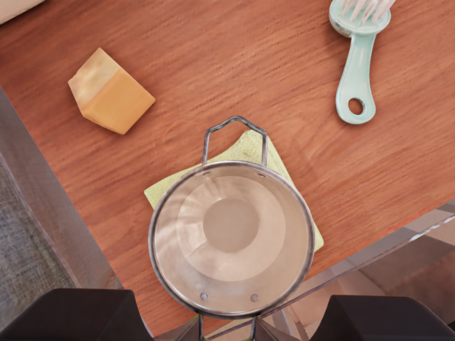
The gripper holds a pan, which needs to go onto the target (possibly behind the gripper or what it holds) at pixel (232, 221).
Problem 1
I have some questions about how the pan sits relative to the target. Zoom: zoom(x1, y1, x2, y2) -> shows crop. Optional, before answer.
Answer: zoom(80, 61, 360, 341)
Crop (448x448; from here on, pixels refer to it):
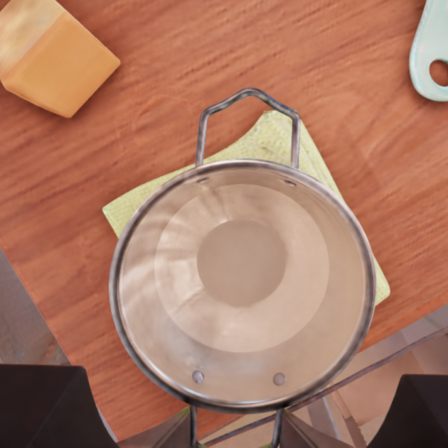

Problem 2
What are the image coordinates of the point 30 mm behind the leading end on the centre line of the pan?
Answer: x=244, y=293

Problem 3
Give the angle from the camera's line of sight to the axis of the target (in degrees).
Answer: 18°

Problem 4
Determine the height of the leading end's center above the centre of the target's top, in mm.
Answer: 5.0 mm

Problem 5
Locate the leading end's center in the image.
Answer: x=242, y=261

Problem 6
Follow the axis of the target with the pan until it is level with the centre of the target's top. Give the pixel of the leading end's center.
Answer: x=241, y=258

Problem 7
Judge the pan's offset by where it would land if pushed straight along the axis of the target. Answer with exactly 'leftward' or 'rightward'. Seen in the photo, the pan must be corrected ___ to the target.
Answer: rightward

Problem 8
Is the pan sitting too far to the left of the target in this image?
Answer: Yes

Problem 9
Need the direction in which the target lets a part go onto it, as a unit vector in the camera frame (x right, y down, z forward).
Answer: [-0.01, -0.05, 1.00]

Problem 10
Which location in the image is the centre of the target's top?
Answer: x=244, y=257

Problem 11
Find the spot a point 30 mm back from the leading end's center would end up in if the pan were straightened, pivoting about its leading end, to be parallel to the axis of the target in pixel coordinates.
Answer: x=244, y=288

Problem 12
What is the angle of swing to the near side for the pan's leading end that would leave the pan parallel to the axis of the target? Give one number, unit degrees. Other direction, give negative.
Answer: -3

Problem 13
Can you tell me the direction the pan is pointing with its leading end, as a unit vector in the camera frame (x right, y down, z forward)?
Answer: [-0.01, -0.11, 0.99]
